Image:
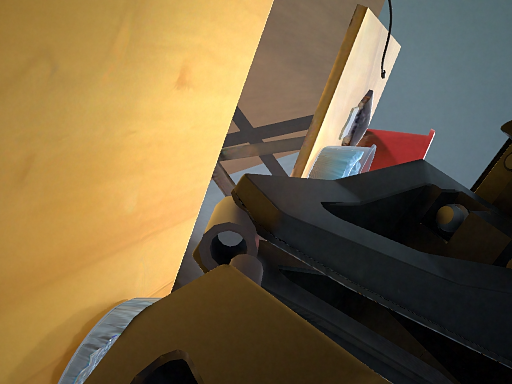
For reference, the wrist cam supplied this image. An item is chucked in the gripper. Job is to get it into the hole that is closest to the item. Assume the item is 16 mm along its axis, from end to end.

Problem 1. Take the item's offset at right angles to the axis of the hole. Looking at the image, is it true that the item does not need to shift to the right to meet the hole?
Yes
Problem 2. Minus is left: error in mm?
2.9 mm
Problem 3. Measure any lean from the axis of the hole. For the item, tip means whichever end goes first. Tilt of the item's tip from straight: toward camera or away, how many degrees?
Toward, 20°
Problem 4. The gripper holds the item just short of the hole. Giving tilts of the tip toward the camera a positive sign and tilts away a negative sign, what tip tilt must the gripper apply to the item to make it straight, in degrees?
-20°
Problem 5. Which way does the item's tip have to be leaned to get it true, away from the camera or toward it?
Away
